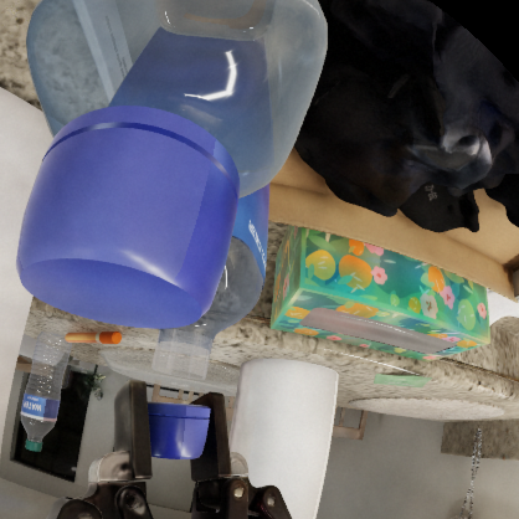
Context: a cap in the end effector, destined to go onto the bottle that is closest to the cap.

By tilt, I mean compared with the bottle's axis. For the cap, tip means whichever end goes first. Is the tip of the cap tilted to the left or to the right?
The tip is tilted to the left.
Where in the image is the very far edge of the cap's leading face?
x=173, y=405
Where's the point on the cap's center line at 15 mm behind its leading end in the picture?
x=170, y=439
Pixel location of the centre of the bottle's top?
x=179, y=373
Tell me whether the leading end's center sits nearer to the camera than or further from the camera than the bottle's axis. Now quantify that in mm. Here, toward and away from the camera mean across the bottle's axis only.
Can't tell exactly from this view: probably between 15.0 mm nearer and 5.0 mm further. A closer look or another angle would help.
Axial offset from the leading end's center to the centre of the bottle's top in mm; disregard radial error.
14.2 mm
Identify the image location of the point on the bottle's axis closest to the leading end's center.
x=173, y=404
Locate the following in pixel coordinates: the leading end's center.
x=173, y=404
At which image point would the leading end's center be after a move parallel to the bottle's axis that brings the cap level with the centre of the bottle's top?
x=179, y=371
